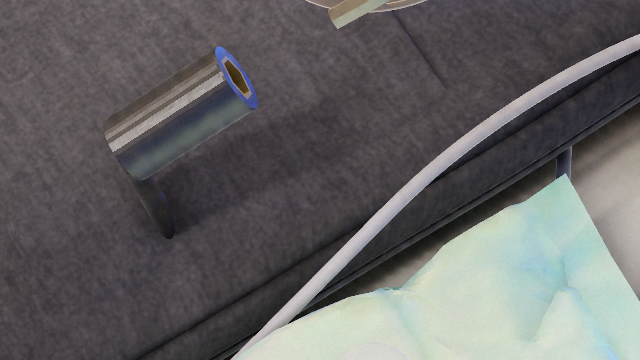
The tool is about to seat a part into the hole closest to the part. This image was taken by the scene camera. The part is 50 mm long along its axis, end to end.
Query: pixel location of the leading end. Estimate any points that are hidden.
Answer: (333, 19)

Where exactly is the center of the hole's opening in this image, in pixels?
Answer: (236, 77)

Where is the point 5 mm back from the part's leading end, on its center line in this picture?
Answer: (351, 9)

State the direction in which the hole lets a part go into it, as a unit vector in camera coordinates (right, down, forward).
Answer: [-0.82, 0.51, 0.27]

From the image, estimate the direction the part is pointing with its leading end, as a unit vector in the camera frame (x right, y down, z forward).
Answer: [-0.86, 0.45, 0.26]

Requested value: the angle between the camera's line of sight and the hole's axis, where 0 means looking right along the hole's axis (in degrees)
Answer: 74

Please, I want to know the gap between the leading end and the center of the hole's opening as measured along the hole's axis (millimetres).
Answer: 26.3

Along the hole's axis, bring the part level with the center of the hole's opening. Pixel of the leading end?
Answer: (241, 78)

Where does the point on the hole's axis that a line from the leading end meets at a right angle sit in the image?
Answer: (328, 18)

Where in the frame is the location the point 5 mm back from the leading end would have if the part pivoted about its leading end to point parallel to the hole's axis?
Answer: (350, 7)

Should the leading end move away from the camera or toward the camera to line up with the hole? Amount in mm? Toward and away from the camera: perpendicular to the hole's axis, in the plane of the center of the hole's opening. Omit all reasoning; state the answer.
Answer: 3.1 mm toward

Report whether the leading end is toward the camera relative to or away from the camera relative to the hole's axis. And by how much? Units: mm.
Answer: 3.1 mm away

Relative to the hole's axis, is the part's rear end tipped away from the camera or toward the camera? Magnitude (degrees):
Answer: 0 degrees

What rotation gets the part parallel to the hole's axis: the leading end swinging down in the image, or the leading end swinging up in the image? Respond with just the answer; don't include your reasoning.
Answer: down

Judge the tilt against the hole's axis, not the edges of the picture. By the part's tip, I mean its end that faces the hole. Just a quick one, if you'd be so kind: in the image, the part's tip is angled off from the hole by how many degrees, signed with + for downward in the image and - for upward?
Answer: -4°
